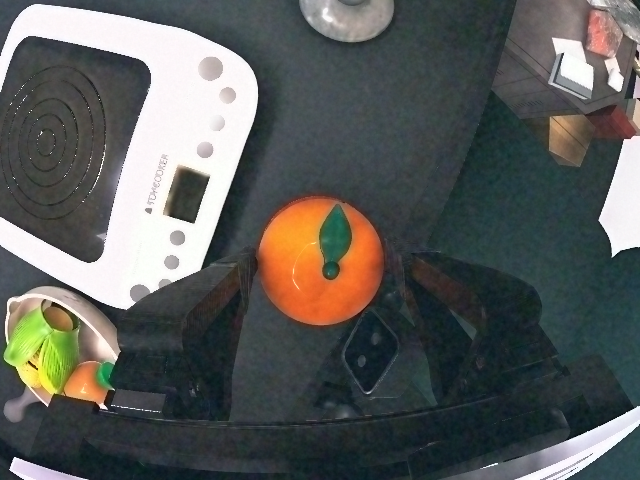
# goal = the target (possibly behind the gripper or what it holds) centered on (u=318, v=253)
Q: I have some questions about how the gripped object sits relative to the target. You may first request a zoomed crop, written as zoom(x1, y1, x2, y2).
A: zoom(200, 160, 390, 350)
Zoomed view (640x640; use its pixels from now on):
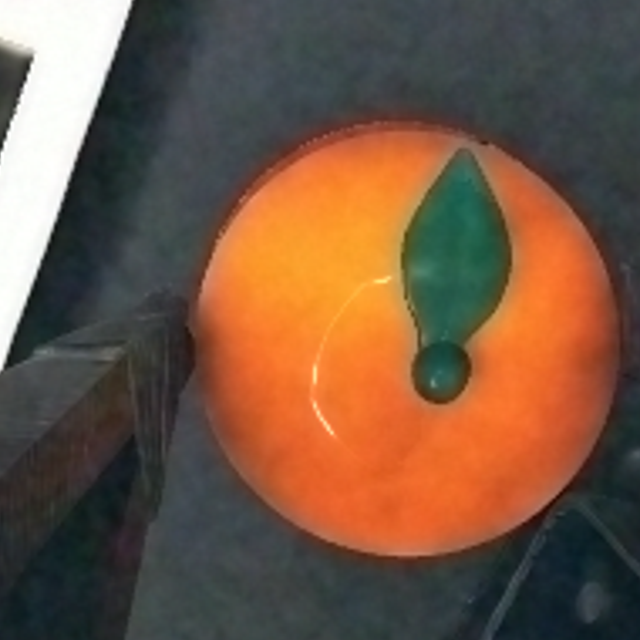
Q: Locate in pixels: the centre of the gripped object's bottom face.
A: x=406, y=342
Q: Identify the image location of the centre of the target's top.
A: x=397, y=315
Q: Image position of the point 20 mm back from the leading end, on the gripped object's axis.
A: x=423, y=369
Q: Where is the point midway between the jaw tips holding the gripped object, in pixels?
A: x=406, y=293
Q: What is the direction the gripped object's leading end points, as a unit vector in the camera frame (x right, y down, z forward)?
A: [-0.10, -0.10, 0.99]
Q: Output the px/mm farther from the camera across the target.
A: 6.2
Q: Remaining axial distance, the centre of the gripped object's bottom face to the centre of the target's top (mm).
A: 14.4 mm
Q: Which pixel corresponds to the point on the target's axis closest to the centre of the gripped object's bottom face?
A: x=406, y=345
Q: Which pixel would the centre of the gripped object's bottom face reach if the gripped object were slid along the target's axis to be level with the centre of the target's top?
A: x=397, y=313
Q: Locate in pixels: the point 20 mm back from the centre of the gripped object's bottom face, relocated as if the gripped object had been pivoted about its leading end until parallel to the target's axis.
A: x=421, y=393
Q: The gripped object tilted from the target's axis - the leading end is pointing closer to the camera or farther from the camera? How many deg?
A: 8° farther
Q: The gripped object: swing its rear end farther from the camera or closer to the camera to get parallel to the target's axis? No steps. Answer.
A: farther
